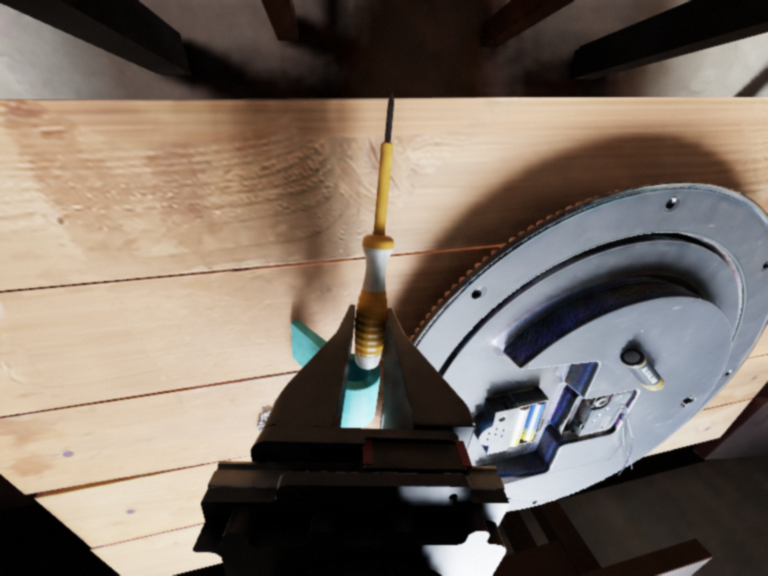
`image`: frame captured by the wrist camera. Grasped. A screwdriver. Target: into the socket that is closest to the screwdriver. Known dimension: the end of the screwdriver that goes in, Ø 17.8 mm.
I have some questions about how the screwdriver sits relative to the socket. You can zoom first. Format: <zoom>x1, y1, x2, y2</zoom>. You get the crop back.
<zoom>280, 230, 440, 390</zoom>
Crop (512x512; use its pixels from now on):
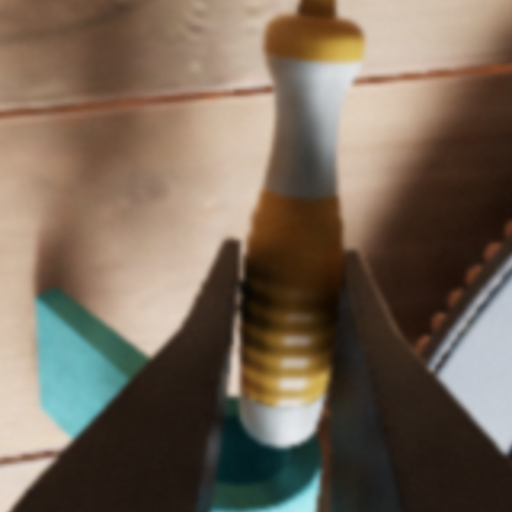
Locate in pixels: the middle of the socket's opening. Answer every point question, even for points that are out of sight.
[240, 448]
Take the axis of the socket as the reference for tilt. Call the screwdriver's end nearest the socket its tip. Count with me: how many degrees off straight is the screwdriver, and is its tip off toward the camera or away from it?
8.5 degrees, toward the camera.
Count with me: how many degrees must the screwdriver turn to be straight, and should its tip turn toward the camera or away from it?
8.5 degrees, away from the camera.
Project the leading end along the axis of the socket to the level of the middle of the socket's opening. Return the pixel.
[276, 448]
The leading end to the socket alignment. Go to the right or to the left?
left
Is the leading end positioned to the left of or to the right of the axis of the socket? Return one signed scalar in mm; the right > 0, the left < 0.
6.8
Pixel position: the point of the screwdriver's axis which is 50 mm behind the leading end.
[301, 175]
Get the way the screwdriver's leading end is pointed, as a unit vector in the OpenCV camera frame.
[-0.10, 0.95, 0.29]
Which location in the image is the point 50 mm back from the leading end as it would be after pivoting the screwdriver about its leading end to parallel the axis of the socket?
[304, 192]
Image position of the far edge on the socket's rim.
[244, 414]
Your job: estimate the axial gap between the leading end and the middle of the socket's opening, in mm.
4.2 mm
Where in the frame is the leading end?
[278, 431]
